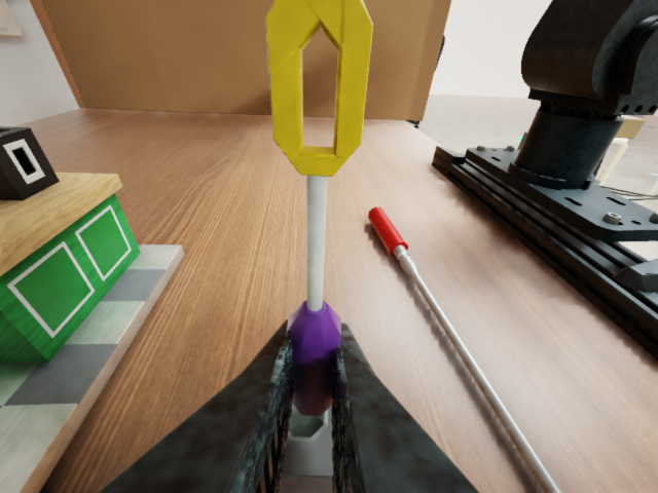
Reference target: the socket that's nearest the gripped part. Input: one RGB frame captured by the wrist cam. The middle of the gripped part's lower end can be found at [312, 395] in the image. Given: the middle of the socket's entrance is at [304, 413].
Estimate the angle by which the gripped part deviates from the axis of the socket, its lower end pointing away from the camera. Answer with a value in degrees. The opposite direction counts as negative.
-1
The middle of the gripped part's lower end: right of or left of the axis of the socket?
right
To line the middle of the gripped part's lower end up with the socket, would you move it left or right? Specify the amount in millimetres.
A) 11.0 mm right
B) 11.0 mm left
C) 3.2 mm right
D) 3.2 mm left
D
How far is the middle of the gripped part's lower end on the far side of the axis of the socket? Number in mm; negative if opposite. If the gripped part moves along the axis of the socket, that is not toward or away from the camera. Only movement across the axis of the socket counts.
-1.9
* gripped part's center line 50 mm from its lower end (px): [314, 294]
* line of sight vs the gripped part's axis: 27 deg
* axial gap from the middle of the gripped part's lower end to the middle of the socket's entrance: 17.9 mm
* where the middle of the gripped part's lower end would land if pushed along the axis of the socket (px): [312, 418]
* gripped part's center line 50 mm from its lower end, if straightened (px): [315, 297]
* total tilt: 1 deg
